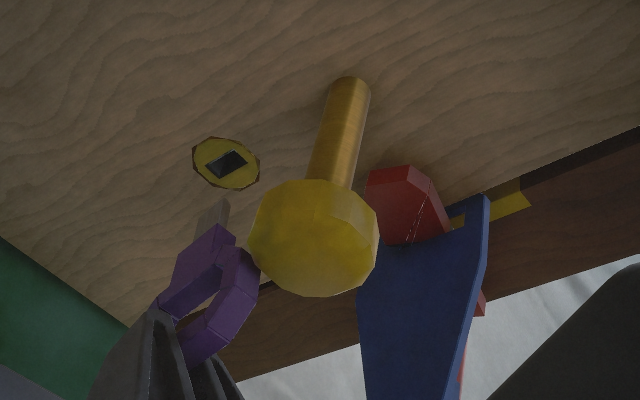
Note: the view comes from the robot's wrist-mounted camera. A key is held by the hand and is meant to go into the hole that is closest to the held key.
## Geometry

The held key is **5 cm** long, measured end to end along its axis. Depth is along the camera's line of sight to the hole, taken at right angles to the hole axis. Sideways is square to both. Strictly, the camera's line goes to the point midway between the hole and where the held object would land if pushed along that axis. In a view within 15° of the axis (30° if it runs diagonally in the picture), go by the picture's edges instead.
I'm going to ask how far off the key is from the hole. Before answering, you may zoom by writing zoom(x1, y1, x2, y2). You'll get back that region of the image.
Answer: zoom(90, 110, 330, 350)
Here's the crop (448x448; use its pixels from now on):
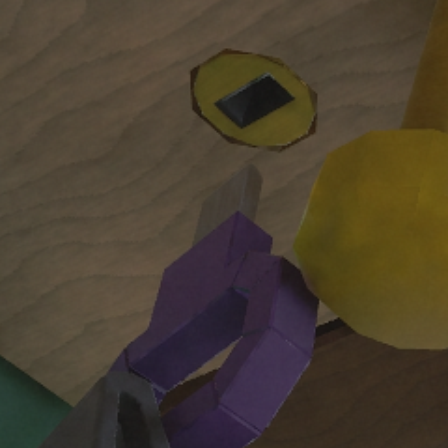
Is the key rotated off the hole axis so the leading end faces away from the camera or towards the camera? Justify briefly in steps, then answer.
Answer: If it were straight, the key would be seen about 50° from end-on
It's seen about 38° from end-on
Its rear end leans 50 - 38 = 12° towards the camera, so its leading end points away from the camera
Answer: away
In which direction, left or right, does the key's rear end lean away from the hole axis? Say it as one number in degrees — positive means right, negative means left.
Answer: 6
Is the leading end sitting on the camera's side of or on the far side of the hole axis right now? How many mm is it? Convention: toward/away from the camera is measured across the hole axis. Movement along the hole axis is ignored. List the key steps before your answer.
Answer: Leading end at (235, 179), hole at (253, 101)
Gap along the axis ≈ 21.2 mm
Pushed straight in, it lands at (278, 75)
Its miss has a component of 33.5 px towards the camera
Scale that way ≈ 4.82 px/mm
Offset = 33.5 / 4.82 = 7.0 mm
Answer: camera's side, 7.0 mm
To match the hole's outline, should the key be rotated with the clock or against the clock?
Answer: with
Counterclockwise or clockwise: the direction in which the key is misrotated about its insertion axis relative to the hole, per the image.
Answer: counterclockwise
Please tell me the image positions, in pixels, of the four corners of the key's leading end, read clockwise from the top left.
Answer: (207, 191), (249, 157), (263, 167), (221, 202)
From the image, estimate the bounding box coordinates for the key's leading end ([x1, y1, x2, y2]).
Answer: [207, 157, 263, 202]
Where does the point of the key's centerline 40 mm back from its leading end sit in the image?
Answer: (185, 399)
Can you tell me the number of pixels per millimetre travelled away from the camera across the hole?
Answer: 4.7
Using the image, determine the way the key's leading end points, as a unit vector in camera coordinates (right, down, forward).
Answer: [0.02, -0.59, 0.81]
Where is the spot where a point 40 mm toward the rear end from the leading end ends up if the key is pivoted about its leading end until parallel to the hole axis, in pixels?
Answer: (131, 432)
